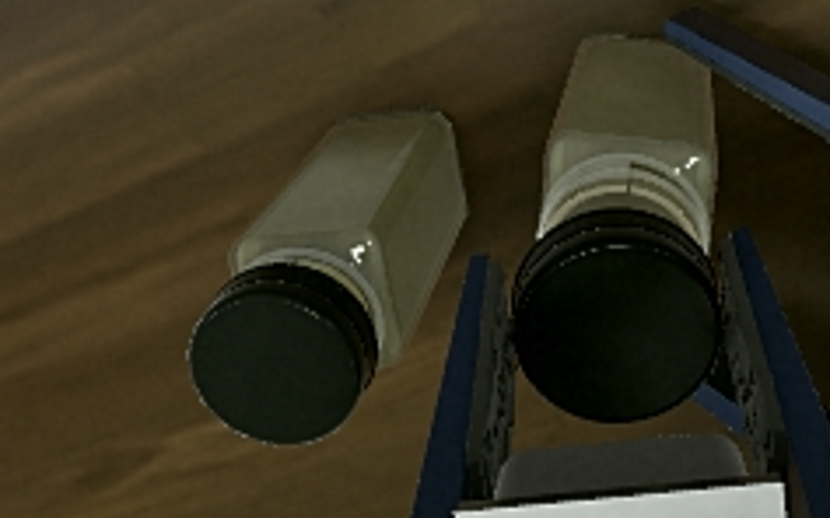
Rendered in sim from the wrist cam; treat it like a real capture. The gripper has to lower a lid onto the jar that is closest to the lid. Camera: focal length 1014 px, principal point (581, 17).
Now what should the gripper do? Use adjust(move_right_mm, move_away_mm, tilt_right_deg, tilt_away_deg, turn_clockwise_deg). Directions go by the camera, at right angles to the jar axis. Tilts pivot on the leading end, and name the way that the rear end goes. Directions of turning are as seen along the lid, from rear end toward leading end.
adjust(0.1, 0.7, -7, 1, 0)
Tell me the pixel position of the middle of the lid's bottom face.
(615, 300)
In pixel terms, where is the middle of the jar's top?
(620, 259)
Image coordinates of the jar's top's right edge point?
(703, 270)
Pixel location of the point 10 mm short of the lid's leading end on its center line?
(618, 328)
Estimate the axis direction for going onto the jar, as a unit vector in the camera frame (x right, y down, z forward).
[0.10, -0.28, 0.96]
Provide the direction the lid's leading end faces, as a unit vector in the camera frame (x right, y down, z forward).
[-0.02, -0.27, 0.96]
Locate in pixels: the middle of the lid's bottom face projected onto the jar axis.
(615, 303)
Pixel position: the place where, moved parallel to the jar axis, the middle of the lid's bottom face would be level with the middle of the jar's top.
(620, 256)
